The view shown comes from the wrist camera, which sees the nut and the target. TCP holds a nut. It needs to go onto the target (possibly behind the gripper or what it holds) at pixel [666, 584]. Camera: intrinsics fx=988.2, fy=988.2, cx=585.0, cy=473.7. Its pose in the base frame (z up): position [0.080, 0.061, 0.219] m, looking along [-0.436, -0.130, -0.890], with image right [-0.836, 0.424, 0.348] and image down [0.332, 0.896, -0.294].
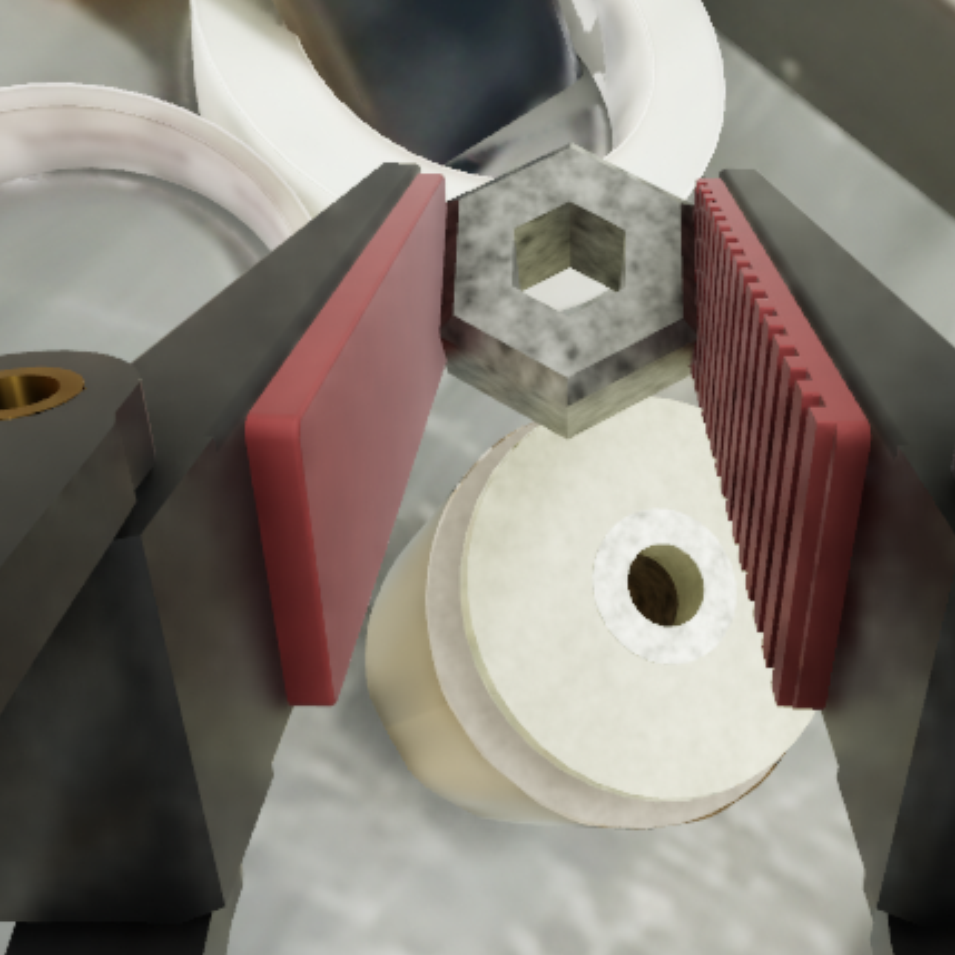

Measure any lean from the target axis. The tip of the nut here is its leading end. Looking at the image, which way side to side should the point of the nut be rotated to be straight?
Left

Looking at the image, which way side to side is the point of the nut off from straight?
Right

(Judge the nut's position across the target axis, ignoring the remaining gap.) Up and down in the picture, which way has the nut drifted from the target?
Up

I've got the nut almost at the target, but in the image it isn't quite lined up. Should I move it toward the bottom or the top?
bottom

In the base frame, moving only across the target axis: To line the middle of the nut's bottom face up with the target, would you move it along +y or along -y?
+y

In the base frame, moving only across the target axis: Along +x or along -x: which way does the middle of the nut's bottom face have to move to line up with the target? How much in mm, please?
15.0 mm -x

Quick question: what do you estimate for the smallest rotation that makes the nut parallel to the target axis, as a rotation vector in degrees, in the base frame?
[-8, -18, 0]

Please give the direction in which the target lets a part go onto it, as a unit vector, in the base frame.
[0.00, 0.00, -1.00]

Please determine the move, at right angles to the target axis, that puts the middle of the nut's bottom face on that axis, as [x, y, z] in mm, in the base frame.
[-15.0, 36.6, 0.0]

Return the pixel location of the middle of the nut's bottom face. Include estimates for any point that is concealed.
(569, 318)

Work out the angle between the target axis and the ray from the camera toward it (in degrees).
27.6

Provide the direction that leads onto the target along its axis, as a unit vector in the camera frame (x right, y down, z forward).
[-0.35, 0.29, 0.89]

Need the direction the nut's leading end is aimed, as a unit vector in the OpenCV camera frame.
[-0.01, 0.31, 0.95]

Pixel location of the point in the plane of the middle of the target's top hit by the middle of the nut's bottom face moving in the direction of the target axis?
(495, 415)

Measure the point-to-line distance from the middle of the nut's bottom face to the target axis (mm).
39.6
